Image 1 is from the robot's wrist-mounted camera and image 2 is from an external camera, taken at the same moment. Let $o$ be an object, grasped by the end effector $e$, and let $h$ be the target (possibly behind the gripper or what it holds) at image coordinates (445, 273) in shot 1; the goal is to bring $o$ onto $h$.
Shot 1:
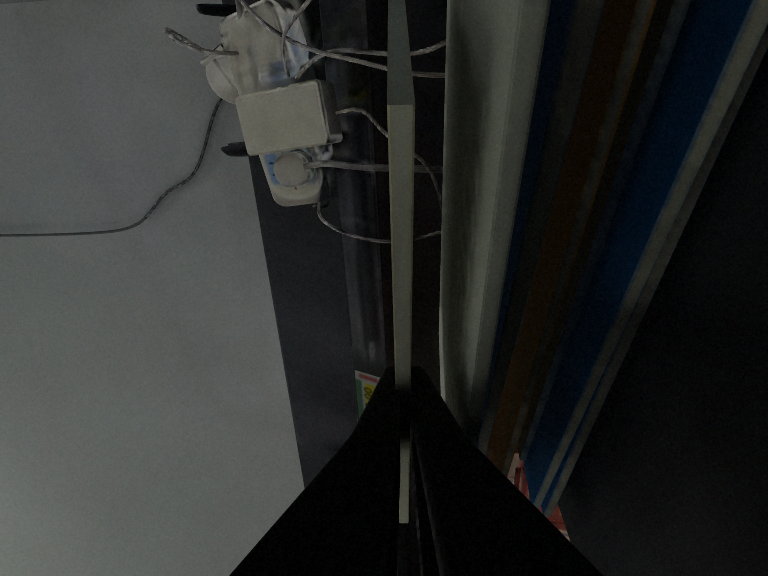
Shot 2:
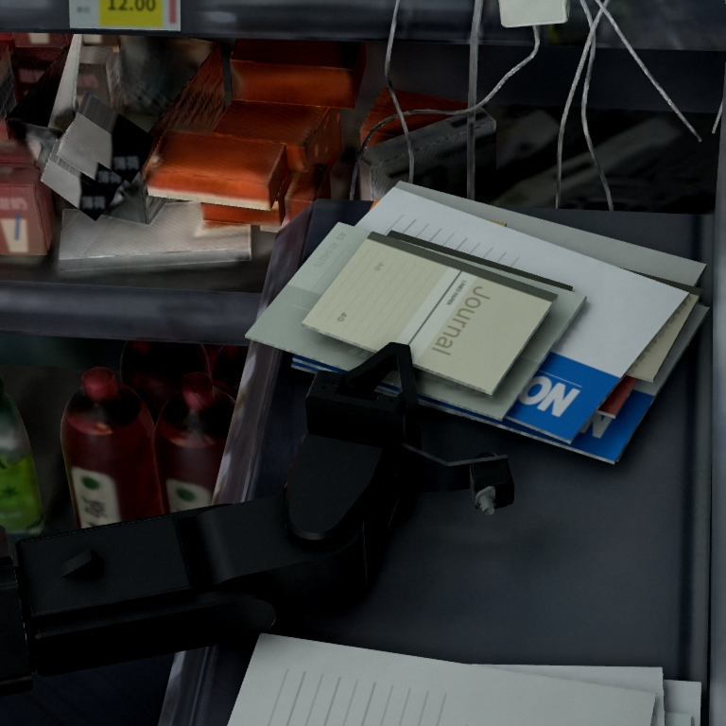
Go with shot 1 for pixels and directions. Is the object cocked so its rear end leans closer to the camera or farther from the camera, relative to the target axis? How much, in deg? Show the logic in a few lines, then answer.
If it were straight, the object would be seen about 93° from end-on
It's seen about 89° from end-on
Its rear end leans 93 - 89 = 4° closer to the camera, so its leading end points farther from the camera
Final answer: 4° closer
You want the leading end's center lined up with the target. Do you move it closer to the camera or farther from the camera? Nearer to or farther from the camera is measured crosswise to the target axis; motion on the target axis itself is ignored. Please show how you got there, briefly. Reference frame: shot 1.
Shot 1: leading end at [405, 275], target at [445, 273]
Shot 2: leading end at [430, 312], target at [423, 304]
Let g be the gap along the axis, d the offset away from shot 1's camera, and s the offset downward in shot 1
s ≈ 0.8 mm
In shot 1 it looks 12.8 mm out along the axis: 1.0 g + 0.04 d = 12.8
In shot 2 it looks -5.0 mm out along the axis: 0.76 g + 0.64 d - 0.14 s = -5.0
Solving: g = 13.8 mm, d = -24.0 mm
Final answer: farther
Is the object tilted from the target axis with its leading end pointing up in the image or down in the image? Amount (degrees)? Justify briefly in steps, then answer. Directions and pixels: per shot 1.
Leading end at [405, 275]
10 mm back along its center line: [375, 275]
If it were straight, that would be at [375, 275]
The difference has a component of 0.5 px down in the image
At about 3.05 px/mm, that's 0.5 / 3.05 = 0.2 mm
Its rear end leans asin(0.2 / 10) = 1° that way, so its leading end points up in the image
Final answer: 1° up
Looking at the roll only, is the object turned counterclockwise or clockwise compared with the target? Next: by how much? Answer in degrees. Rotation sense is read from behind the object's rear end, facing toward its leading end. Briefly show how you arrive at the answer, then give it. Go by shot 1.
Across its leading end, its midline runs from [405, 396] to [406, 10]
Matched to the target, that would run from [405, 398] to [406, 9]
So it's rolled about 1° clockwise
Final answer: 1° clockwise
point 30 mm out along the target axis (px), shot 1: [367, 273]
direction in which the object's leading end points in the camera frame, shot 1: [1.00, -0.01, -0.04]
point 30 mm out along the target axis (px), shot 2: [422, 272]
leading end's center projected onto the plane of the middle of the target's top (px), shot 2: [430, 326]
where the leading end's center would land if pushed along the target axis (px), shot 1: [448, 275]
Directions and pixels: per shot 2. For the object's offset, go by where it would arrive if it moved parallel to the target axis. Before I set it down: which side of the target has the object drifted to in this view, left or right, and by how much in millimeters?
Right, 4.6 millimeters
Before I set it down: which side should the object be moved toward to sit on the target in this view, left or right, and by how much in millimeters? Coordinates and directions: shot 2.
Left, 4.6 millimeters
